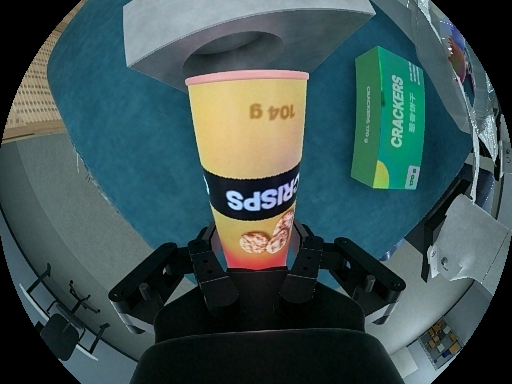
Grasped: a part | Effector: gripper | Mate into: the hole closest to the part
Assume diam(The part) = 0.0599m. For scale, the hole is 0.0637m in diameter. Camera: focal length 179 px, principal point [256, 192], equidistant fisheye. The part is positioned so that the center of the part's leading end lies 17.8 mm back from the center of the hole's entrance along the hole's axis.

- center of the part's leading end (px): [246, 72]
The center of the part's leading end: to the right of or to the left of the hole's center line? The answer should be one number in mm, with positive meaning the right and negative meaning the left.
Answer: 4.6
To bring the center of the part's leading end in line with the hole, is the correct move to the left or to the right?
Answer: left
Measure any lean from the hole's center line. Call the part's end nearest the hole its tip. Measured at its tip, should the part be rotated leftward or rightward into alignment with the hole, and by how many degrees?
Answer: Leftward, 13°
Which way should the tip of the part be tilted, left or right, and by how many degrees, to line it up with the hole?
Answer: Left, 13 degrees
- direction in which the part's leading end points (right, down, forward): [-0.03, -0.80, -0.60]
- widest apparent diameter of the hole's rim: 106 px
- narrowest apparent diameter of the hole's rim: 41 px
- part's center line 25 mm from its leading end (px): [249, 118]
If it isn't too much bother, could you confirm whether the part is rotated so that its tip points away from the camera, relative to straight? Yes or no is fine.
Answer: No
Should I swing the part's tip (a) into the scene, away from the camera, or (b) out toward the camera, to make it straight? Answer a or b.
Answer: a
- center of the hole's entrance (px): [234, 59]
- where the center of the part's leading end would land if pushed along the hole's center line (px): [237, 43]
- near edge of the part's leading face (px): [241, 70]
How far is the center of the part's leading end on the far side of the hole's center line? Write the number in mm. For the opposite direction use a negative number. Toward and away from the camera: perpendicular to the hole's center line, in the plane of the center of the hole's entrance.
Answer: -19.9
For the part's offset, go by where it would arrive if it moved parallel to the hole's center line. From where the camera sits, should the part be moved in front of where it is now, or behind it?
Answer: behind
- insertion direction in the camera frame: [-0.27, -0.91, -0.32]
